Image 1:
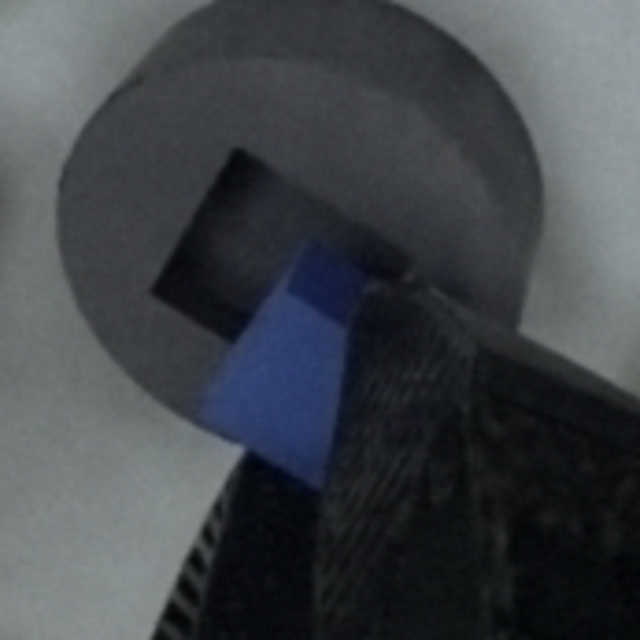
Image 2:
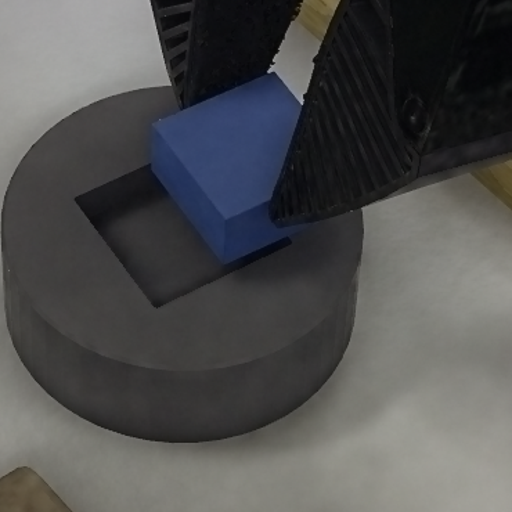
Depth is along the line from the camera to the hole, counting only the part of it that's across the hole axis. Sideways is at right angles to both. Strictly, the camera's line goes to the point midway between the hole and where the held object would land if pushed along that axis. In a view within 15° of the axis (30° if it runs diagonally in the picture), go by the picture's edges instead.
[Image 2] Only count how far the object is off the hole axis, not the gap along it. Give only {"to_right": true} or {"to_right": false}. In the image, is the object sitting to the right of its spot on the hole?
{"to_right": true}
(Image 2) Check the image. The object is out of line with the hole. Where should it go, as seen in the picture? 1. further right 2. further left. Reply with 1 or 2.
2
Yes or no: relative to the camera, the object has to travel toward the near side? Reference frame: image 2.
Yes
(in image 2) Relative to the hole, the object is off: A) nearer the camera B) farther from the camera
B
